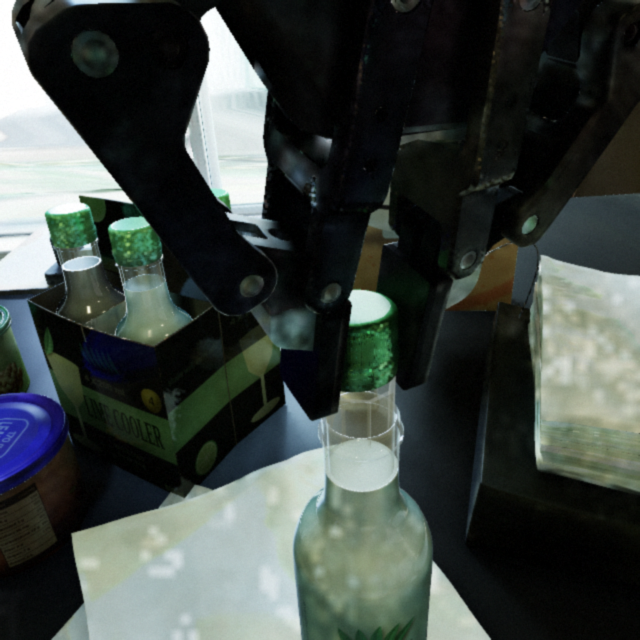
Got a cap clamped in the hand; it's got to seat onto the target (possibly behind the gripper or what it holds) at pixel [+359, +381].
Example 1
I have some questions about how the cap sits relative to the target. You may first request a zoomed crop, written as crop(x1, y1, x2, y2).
crop(280, 250, 430, 400)
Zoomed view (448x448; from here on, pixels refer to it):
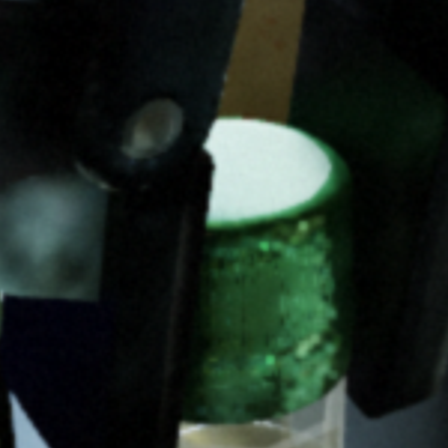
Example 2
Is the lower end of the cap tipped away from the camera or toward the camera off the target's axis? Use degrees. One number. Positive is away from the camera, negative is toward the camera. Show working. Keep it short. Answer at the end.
If it were straight, the cap would be seen about 56° from end-on
It's seen about 57° from end-on
Its back end leans 57 - 56 = 1° away from the camera, so its lower end points toward the camera
So: -1
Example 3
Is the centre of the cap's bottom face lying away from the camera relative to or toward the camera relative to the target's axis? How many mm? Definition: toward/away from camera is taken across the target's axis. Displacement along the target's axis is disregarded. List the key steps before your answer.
Lower end at (220, 352), target at (238, 393)
Gap along the axis ≈ 2.1 mm
Pushed straight on, it lands at (220, 370)
Its miss has a component of 22.9 px away from the camera
Scale that way ≈ 6.02 px/mm
Offset = 22.9 / 6.02 = 3.8 mm
So: Away, 3.8 mm
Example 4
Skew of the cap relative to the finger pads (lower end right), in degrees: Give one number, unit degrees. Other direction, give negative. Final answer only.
1
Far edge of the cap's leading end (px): (220, 286)
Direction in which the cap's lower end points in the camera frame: [0.05, 0.89, 0.46]
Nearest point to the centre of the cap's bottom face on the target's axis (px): (238, 374)
